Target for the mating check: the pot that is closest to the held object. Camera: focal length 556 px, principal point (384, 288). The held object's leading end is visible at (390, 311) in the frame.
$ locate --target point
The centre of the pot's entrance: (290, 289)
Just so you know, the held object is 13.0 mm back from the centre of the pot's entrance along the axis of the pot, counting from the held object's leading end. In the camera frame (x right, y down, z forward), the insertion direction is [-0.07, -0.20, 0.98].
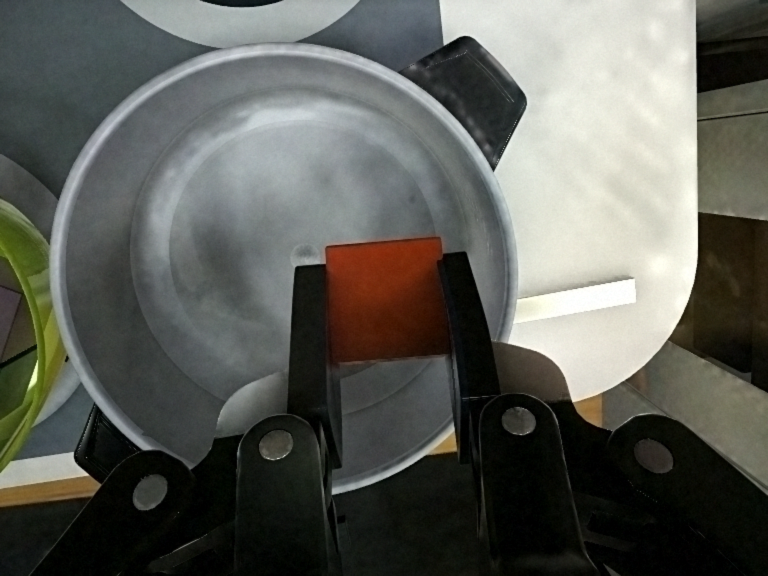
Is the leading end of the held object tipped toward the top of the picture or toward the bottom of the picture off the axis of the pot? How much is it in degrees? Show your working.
Leading end at (390, 311)
20 mm back along its center line: (388, 301)
If it were straight, that would be at (398, 334)
The difference has a component of 31.7 px toward the top of the picture
At about 4.54 px/mm, that's 31.7 / 4.54 = 7.0 mm
Its rear end leans asin(7.0 / 20) = 20° that way, so its leading end points toward the bottom of the picture
So: 20° down
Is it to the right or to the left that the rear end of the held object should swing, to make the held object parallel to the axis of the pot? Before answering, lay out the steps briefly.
Leading end at (390, 311)
20 mm back along its center line: (388, 301)
If it were straight, that would be at (398, 334)
The difference has a component of 9.6 px to the left
At about 4.67 px/mm, that's 9.6 / 4.67 = 2.1 mm
Its rear end leans asin(2.1 / 20) = 6° that way, so its leading end points to the right
So: Right
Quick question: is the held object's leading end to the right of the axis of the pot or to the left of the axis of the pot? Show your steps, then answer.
Leading end at (390, 311), pot at (290, 289)
Gap along the axis ≈ 13.0 mm
Pushed straight in, it lands at (386, 300)
Its miss has a component of 95.7 px to the right
Scale that way ≈ 3.73 px/mm
Offset = 95.7 / 3.73 = 25.7 mm
So: Right
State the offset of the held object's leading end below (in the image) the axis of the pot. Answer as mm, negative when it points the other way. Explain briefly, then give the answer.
Leading end at (390, 311), pot at (290, 289)
Gap along the axis ≈ 13.0 mm
Pushed straight in, it lands at (386, 300)
Its miss has a component of 11.8 px toward the bottom of the picture
Scale that way ≈ 3.63 px/mm
Offset = 11.8 / 3.63 = 3.3 mm
So: 3.3
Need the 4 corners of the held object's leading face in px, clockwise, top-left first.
(338, 267), (435, 259), (444, 357), (344, 365)
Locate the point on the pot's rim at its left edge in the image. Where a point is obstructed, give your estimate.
(60, 293)
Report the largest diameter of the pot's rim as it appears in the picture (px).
450
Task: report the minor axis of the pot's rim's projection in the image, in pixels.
433
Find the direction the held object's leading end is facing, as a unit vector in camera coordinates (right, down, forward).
[0.04, 0.15, 0.99]
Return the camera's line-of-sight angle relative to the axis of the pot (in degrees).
13
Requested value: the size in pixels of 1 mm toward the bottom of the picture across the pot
3.7
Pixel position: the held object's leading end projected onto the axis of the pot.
(285, 300)
